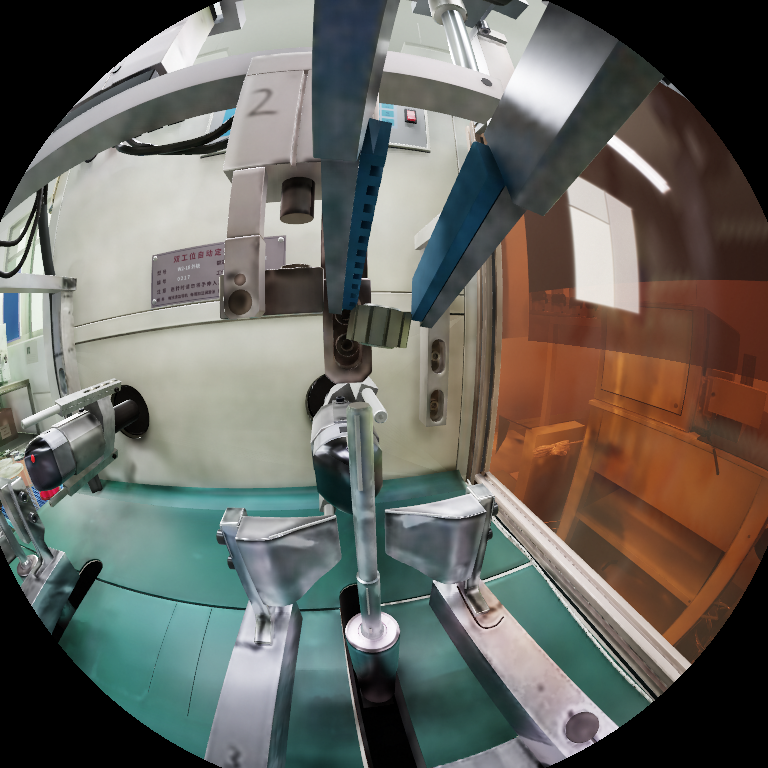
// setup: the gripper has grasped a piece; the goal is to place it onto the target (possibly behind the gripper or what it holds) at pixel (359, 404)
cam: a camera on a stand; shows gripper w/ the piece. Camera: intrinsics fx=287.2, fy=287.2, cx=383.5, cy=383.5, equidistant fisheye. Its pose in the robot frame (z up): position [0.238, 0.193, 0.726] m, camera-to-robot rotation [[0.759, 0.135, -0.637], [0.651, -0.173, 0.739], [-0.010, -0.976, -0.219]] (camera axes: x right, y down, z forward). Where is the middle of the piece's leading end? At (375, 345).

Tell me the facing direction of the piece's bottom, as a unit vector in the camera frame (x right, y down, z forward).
[-0.16, 0.97, 0.20]
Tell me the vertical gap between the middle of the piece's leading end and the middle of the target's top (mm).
15.8 mm
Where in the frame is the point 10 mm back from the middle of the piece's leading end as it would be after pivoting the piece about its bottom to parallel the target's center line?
(375, 310)
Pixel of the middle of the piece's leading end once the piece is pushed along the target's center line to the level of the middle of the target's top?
(376, 399)
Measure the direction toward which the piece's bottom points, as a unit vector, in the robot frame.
[-0.12, -0.12, -0.99]
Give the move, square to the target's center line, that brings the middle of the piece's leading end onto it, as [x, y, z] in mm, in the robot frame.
[0.0, -7.2, 0.0]
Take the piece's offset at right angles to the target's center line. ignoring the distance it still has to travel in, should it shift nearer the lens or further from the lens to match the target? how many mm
nearer the lens, 5.2 mm
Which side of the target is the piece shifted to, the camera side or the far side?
The far side, 5.2 mm.
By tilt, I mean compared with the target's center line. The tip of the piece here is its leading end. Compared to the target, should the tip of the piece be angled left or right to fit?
Right.
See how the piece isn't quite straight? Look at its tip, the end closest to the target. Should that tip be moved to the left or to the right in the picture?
Right
